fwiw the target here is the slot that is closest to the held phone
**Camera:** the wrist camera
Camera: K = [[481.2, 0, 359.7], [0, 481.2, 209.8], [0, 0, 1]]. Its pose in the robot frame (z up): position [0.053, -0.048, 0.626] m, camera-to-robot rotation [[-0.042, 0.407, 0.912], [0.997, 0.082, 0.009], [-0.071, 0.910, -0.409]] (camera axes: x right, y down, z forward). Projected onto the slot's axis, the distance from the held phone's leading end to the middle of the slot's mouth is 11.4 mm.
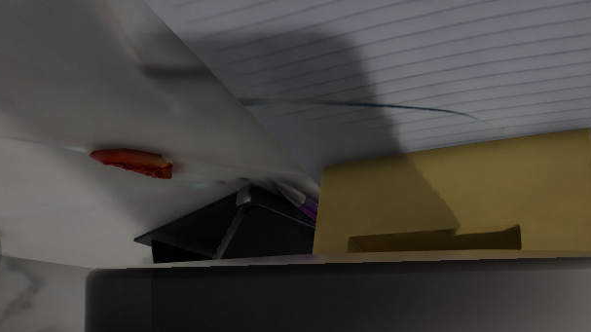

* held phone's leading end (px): (393, 265)
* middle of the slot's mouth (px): (428, 243)
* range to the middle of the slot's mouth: 21.5 cm
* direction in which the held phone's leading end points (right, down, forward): [0.09, 0.08, 0.99]
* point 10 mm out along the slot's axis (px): (422, 234)
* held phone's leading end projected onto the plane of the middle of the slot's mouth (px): (401, 273)
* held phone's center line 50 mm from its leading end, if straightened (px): (346, 218)

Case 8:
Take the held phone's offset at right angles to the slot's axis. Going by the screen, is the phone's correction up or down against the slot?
The correction is up on the screen.

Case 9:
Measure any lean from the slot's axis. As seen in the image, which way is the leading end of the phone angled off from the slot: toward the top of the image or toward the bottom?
top

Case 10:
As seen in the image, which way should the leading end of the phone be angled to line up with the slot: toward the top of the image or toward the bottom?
bottom

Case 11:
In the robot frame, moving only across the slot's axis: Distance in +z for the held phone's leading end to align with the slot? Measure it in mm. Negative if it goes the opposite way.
-13

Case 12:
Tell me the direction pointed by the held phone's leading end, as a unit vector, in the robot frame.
[0.93, 0.10, -0.34]

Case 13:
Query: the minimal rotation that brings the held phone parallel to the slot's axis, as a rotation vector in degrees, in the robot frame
[8, -19, 17]

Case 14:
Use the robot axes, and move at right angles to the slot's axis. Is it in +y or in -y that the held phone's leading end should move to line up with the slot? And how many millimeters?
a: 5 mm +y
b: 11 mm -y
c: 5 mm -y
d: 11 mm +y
d

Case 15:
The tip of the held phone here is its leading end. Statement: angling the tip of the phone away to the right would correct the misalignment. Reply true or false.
true

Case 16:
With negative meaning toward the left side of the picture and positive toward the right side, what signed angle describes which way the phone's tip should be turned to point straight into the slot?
+15°
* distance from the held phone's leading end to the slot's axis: 18 mm
